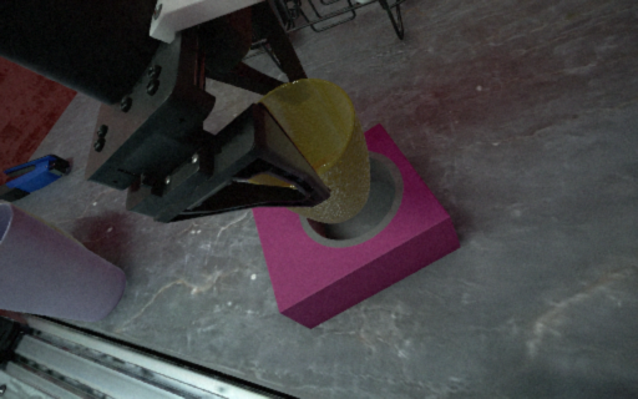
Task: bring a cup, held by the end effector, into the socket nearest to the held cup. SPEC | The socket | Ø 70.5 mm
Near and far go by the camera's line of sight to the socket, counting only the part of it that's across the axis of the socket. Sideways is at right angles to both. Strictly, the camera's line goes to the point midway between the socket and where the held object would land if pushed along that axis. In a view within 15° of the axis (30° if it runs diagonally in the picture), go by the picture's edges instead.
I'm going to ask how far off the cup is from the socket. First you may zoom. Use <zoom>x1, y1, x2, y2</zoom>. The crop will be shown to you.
<zoom>210, 30, 430, 250</zoom>
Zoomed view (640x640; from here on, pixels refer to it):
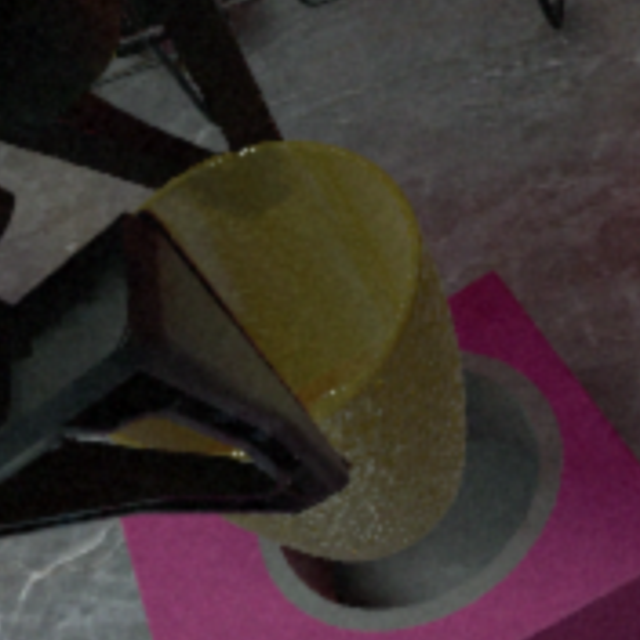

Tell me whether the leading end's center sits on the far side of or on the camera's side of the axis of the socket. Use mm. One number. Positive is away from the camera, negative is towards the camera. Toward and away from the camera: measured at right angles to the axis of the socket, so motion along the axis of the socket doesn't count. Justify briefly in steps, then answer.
Leading end at (367, 470), socket at (401, 481)
Gap along the axis ≈ 3.6 mm
Pushed straight in, it lands at (373, 478)
Its miss has a component of 19.2 px away from the camera
Scale that way ≈ 3.05 px/mm
Offset = 19.2 / 3.05 = 6.3 mm
Answer: 6.3

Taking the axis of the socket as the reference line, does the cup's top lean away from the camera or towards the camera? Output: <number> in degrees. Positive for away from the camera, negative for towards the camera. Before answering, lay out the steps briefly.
If it were straight, the cup would be seen about 41° from end-on
It's seen about 32° from end-on
Its top leans 41 - 32 = 9° towards the camera, so its leading end points away from the camera
Answer: -9

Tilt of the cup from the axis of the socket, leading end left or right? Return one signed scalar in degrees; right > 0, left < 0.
-1
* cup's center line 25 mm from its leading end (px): (333, 424)
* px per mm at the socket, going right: 4.0
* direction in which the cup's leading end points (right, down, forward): [0.36, 0.41, 0.84]
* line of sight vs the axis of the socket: 39 degrees
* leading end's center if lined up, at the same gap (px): (395, 474)
